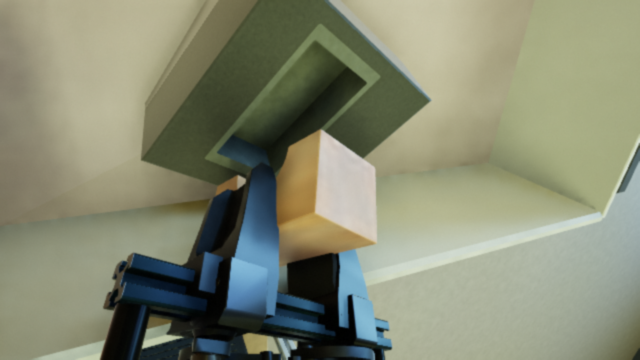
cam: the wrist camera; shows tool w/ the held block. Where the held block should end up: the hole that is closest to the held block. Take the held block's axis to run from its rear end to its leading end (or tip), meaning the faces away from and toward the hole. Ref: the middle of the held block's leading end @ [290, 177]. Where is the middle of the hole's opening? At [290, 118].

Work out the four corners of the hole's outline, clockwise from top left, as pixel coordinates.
[314, 39], [367, 82], [272, 175], [216, 152]

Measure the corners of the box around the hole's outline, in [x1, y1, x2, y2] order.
[216, 39, 367, 175]

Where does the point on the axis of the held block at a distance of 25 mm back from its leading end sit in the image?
[283, 237]

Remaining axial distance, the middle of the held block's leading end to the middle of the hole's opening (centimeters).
2.2 cm

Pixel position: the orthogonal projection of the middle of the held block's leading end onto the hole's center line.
[302, 155]

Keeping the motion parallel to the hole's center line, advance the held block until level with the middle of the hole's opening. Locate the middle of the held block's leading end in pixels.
[280, 139]

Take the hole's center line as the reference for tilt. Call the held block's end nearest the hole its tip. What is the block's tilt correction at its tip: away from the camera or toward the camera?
The tip needs 7° away from the camera.

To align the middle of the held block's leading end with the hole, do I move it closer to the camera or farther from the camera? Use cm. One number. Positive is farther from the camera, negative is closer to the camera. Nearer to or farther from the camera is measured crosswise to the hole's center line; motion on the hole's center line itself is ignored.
-1.0

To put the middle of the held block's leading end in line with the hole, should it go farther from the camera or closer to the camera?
Closer

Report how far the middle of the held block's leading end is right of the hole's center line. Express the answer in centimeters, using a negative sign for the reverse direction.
-0.7

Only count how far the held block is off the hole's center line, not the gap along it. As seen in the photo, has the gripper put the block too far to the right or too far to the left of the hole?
It has put it too far to the left.

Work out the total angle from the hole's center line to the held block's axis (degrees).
21°
